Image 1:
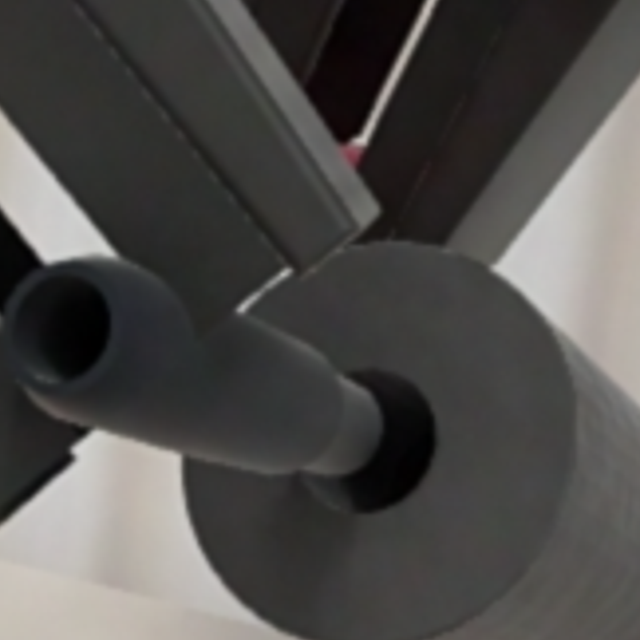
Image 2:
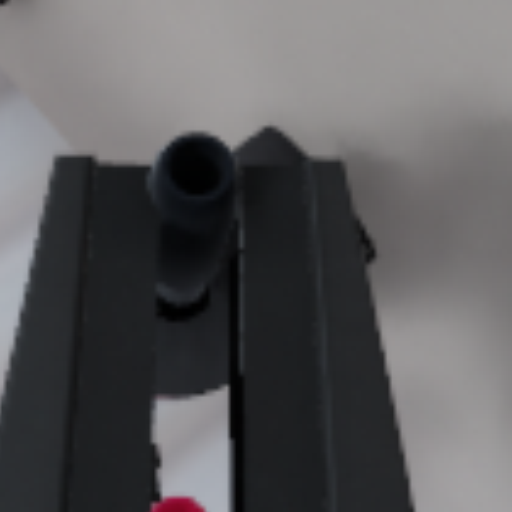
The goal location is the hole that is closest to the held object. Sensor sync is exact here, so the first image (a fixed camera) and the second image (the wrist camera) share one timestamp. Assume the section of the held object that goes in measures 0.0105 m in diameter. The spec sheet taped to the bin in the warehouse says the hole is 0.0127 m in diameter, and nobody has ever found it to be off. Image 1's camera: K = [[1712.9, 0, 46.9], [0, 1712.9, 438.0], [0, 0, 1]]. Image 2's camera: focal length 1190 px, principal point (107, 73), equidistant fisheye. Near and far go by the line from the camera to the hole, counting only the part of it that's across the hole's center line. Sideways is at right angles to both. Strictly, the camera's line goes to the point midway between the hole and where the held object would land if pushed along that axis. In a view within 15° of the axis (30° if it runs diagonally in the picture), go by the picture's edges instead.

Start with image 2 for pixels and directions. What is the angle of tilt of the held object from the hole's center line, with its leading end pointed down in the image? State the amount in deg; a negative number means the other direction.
+7
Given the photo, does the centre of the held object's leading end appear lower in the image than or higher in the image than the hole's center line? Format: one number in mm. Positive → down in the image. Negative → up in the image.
0
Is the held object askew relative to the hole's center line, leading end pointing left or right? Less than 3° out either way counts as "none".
none
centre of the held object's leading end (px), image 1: (335, 428)
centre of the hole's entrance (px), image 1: (364, 440)
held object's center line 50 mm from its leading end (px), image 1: (63, 328)
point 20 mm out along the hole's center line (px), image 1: (268, 386)
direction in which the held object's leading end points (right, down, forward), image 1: [0.46, 0.11, 0.88]
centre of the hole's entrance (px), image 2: (176, 279)
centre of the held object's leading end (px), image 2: (180, 278)
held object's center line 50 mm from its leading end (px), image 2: (197, 169)
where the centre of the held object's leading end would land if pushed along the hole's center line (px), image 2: (179, 282)
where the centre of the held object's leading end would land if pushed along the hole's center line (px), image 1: (357, 440)
